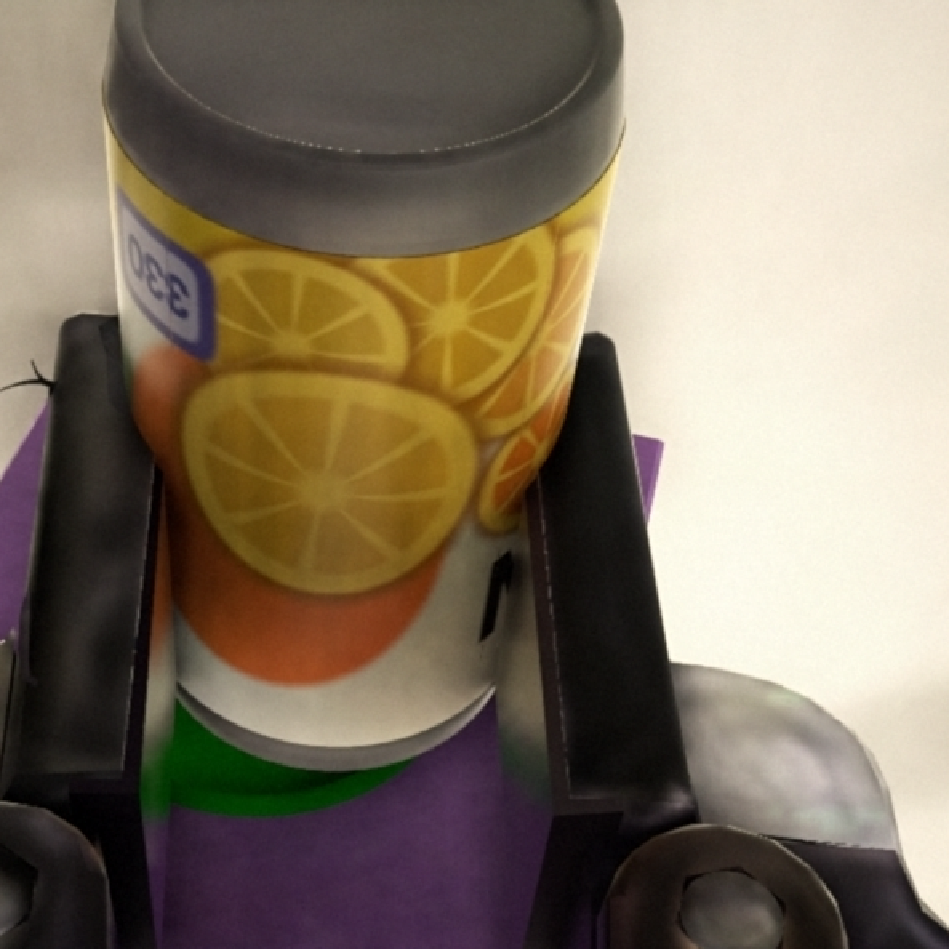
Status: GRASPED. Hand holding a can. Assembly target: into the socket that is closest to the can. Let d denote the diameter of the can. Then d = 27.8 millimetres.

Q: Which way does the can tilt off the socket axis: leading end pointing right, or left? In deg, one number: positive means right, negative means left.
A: 1
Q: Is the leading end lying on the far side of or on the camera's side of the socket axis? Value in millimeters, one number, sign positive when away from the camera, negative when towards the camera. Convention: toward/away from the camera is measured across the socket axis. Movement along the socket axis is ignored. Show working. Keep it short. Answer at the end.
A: Leading end at (331, 621), socket at (254, 649)
Gap along the axis ≈ 8.2 mm
Pushed straight in, it lands at (324, 691)
Its miss has a component of 37.8 px towards the camera
Scale that way ≈ 9.67 px/mm
Offset = 37.8 / 9.67 = 3.9 mm
Answer: -3.9
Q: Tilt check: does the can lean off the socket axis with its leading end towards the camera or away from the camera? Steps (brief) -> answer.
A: If it were straight, the can would be seen about 42° from end-on
It's seen about 38° from end-on
Its tail end leans 42 - 38 = 4° towards the camera, so its leading end points away from the camera
Answer: Away
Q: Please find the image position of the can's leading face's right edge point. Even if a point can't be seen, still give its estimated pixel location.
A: (512, 632)
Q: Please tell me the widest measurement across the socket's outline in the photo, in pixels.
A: 359 px
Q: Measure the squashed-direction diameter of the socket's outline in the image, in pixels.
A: 272 px
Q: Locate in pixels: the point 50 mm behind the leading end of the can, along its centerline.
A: (371, 21)
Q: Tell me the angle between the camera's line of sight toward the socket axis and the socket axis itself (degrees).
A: 41°
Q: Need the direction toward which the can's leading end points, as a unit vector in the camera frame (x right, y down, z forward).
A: [-0.05, 0.62, 0.78]
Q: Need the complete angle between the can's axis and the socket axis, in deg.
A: 4°
